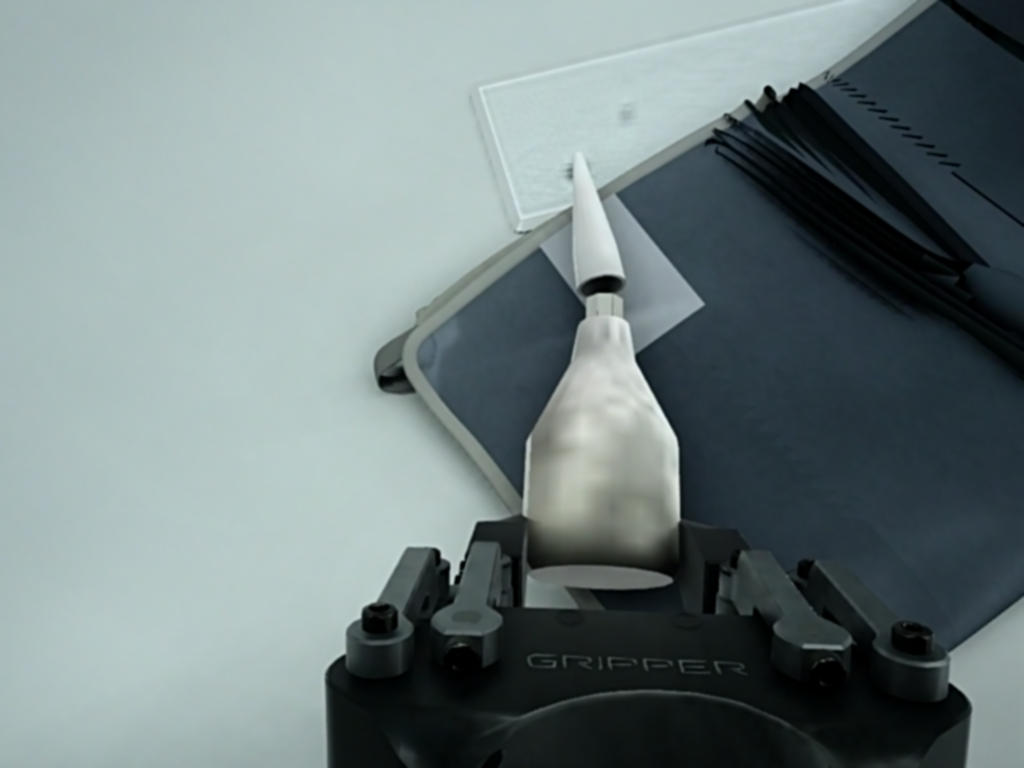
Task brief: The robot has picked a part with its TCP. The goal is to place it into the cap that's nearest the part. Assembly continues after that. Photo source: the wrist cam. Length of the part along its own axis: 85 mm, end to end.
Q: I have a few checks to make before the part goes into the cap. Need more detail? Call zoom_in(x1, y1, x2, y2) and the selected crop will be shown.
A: zoom_in(510, 230, 690, 410)
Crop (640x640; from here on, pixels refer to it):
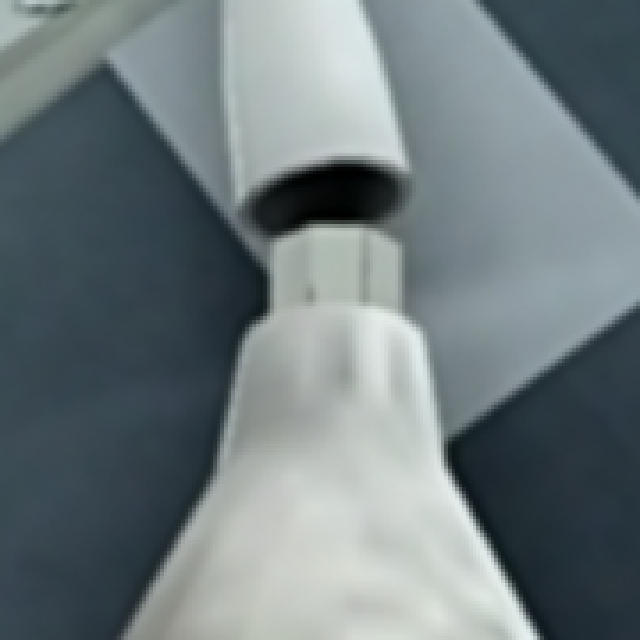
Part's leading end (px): (335, 255)
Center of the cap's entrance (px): (325, 202)
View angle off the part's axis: 61°
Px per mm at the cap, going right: 11.4
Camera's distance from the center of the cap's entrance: 25.1 cm
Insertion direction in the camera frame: [-0.12, -0.92, 0.37]
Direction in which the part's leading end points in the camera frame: [0.06, -0.92, 0.38]
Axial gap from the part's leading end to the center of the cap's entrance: 5 mm
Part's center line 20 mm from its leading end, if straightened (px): (372, 462)
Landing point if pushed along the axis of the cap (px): (326, 205)

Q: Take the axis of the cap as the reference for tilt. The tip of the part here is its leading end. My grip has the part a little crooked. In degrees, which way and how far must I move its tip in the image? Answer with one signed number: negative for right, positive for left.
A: 10°

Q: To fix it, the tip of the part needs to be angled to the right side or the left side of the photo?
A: It needs to be angled to the left side.

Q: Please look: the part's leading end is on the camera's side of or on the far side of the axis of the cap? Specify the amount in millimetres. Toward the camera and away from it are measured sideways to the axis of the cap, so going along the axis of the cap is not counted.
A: 1 mm to the far side

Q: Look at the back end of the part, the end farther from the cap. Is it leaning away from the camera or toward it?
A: Toward it
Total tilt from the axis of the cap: 10°
